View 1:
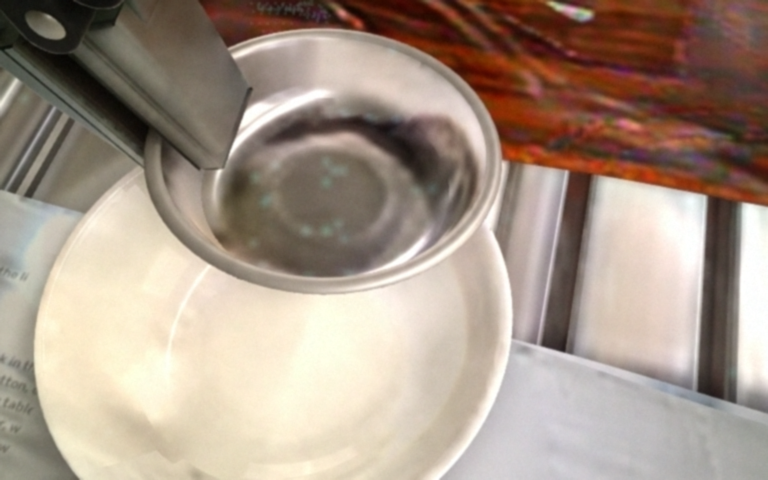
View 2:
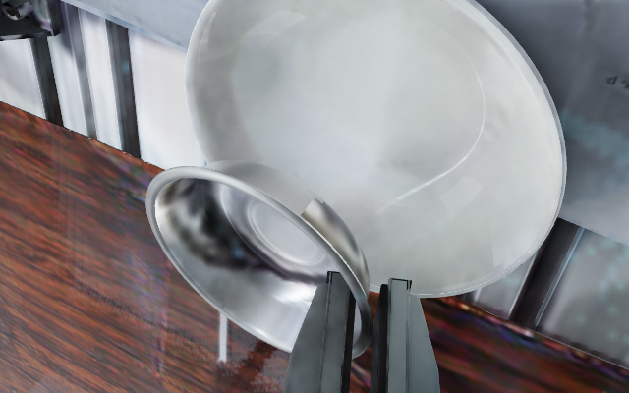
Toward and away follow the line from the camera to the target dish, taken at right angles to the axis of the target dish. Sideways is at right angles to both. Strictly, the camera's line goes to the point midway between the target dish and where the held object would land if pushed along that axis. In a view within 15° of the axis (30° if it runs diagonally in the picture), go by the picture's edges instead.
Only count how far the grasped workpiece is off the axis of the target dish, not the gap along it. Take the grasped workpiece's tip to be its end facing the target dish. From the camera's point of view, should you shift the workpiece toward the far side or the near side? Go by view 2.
The near side
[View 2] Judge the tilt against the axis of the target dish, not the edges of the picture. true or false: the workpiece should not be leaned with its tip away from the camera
false
